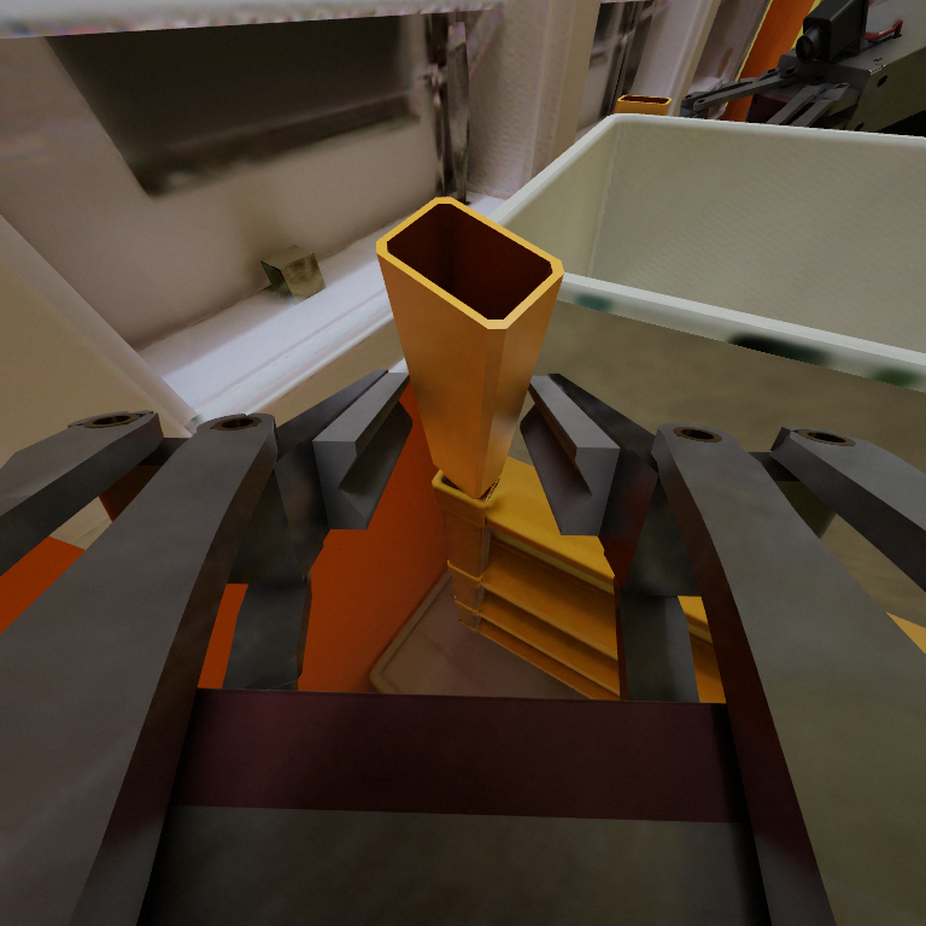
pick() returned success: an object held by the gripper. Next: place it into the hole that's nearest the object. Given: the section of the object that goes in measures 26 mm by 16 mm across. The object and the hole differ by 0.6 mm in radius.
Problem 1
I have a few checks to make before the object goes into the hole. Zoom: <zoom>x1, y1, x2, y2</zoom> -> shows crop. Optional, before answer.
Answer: <zoom>330, 300, 590, 560</zoom>
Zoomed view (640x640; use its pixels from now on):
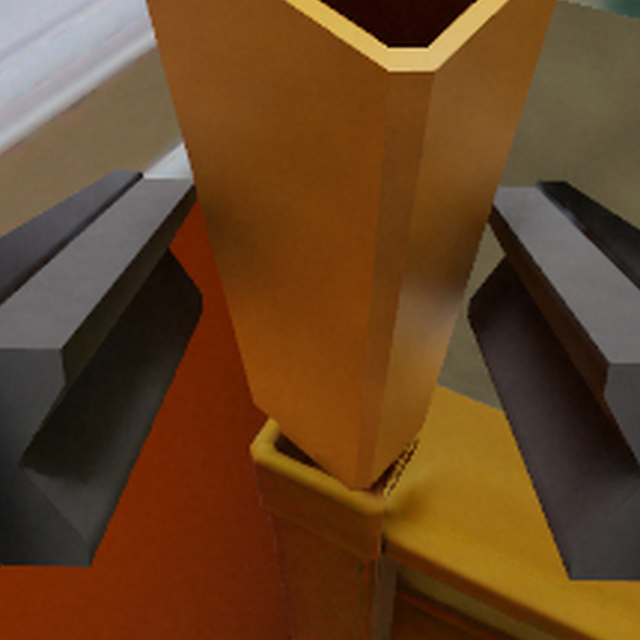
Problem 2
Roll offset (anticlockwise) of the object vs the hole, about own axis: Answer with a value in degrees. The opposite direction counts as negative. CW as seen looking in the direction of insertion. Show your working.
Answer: Across its bottom, its midline runs from [296, 403] to [378, 471]
Matched to the hole, that would run from [289, 412] to [385, 461]
So it's rolled about 13° clockwise
Answer: -13
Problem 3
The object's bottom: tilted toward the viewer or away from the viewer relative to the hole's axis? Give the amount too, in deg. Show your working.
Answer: Bottom at [336, 436]
50 mm back along its center line: [337, 353]
If it were straight, that would be at [334, 297]
The difference has a component of 50.7 px toward the viewer
At about 4.13 px/mm, that's 50.7 / 4.13 = 12.3 mm
Its back end leans asin(12.3 / 50) = 14° that way, so its bottom points away from the viewer
Answer: 14° away
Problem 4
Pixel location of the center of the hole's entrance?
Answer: [334, 444]
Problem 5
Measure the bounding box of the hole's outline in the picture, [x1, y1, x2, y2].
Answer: [269, 397, 400, 495]
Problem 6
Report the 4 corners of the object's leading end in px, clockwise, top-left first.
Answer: [318, 380], [399, 446], [356, 495], [274, 426]
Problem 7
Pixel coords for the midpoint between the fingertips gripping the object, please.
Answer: [336, 248]
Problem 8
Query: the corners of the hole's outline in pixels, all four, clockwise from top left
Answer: [303, 397], [400, 439], [368, 495], [269, 448]
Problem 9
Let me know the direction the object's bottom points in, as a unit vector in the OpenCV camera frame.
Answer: [0.01, 0.35, 0.94]
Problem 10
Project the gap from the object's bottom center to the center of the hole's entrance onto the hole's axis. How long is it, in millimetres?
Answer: 4.0 mm
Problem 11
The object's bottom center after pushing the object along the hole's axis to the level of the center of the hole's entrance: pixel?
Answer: [336, 445]
